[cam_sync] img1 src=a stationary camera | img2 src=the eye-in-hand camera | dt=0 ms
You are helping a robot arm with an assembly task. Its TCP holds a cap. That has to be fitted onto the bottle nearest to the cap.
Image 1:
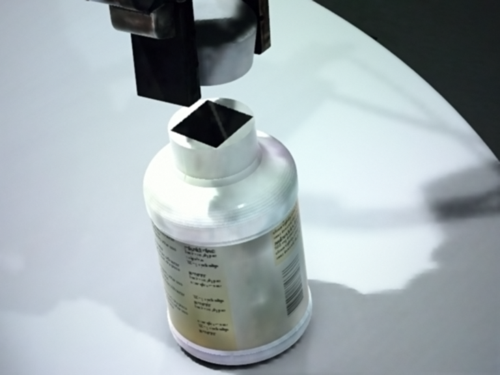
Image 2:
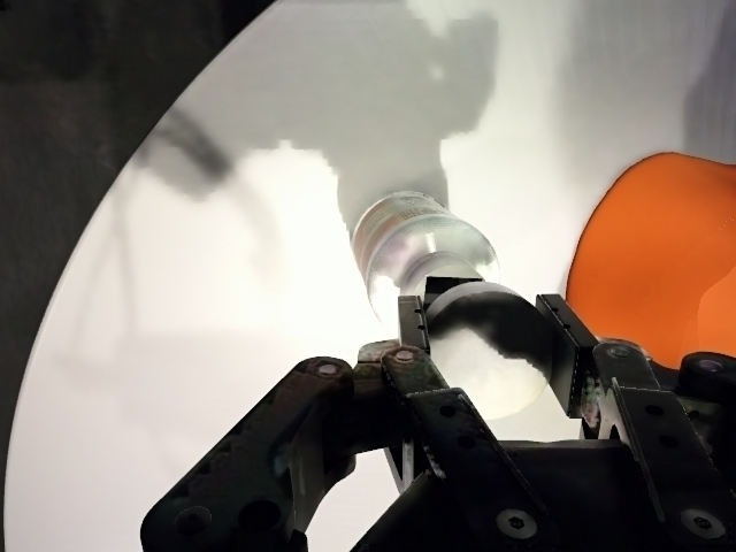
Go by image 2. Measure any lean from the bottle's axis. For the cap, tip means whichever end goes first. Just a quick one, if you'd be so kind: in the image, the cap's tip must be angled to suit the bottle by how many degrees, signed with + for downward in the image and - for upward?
-9°
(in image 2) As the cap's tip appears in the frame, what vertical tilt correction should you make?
Tip tilted up
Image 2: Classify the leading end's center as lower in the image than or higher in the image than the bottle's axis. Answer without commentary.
lower
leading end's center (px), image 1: x=195, y=54
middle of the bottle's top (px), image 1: x=211, y=123
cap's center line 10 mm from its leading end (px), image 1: x=197, y=29
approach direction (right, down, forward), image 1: [0.11, 0.78, 0.62]
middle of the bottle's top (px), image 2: x=451, y=305
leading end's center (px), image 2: x=478, y=341
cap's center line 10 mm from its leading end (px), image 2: x=484, y=351
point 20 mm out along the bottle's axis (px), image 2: x=467, y=326
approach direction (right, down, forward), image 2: [-0.12, -0.31, 0.94]
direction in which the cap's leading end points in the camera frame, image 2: [0.02, -0.16, 0.99]
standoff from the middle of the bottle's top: 29 mm
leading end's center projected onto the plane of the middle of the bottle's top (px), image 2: x=453, y=308
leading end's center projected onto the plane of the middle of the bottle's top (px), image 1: x=206, y=123
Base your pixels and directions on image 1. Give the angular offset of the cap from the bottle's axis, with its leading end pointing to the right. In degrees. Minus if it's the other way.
-12
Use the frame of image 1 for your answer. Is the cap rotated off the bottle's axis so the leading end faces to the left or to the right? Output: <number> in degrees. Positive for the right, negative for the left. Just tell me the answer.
-12
